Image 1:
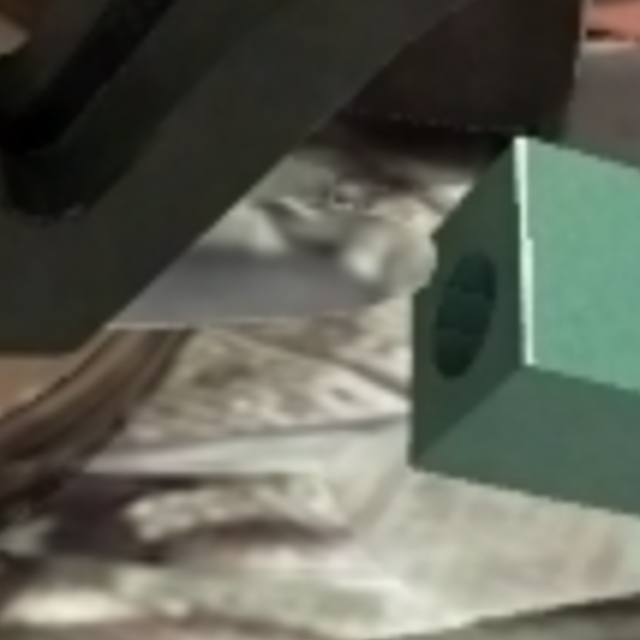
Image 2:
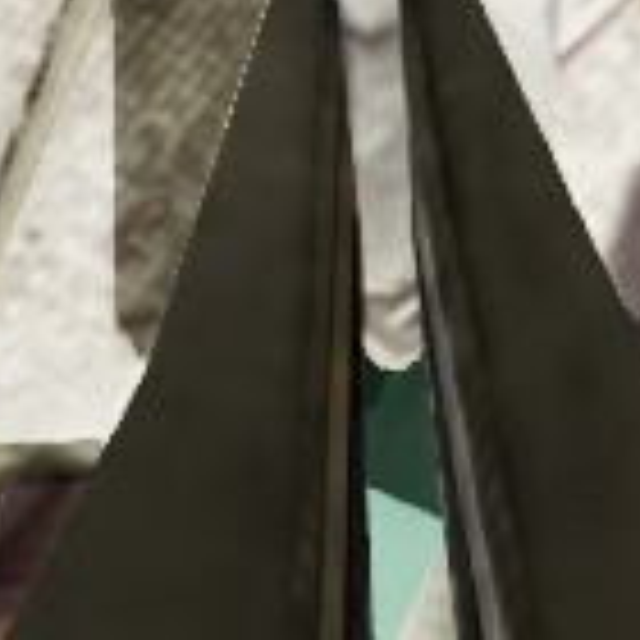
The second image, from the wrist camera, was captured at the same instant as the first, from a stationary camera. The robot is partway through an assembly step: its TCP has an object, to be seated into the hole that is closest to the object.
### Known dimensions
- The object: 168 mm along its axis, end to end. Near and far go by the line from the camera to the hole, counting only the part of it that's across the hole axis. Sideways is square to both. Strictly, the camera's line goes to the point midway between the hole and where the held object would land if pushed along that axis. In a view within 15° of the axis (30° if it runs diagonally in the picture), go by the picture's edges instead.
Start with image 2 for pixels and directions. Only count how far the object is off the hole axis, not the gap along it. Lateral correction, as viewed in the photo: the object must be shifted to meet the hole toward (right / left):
Left

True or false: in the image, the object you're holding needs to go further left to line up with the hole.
True

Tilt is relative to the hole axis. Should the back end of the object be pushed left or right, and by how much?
Right, 14°

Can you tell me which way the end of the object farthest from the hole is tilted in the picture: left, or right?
Left

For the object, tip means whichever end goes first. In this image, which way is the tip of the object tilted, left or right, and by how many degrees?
Right, 14 degrees
